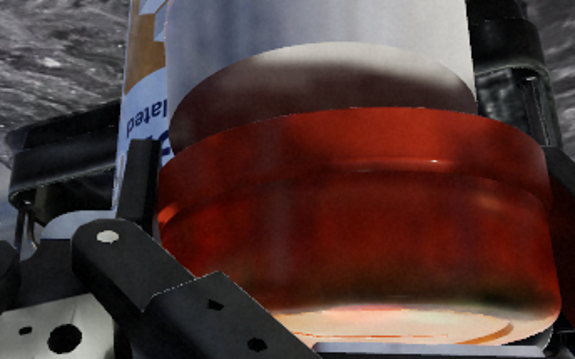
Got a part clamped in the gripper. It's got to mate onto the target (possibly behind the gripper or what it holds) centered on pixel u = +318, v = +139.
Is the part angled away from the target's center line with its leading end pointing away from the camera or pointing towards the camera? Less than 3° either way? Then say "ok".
Towards
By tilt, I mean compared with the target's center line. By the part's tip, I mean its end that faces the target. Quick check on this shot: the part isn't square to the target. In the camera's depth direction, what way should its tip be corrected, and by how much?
Away from the camera, 9°
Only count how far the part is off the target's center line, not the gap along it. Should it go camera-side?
Yes.
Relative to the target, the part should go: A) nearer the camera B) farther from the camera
A
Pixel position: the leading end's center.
(341, 184)
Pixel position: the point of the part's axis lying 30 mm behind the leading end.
(354, 333)
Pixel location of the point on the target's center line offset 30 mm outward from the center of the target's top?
(329, 276)
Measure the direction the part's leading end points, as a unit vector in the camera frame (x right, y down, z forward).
[0.00, -0.91, 0.41]
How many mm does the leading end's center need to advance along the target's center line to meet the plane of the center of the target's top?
8.4 mm
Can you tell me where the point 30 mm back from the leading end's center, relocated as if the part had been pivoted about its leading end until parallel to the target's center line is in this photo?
(354, 327)
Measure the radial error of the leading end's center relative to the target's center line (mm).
5.8 mm
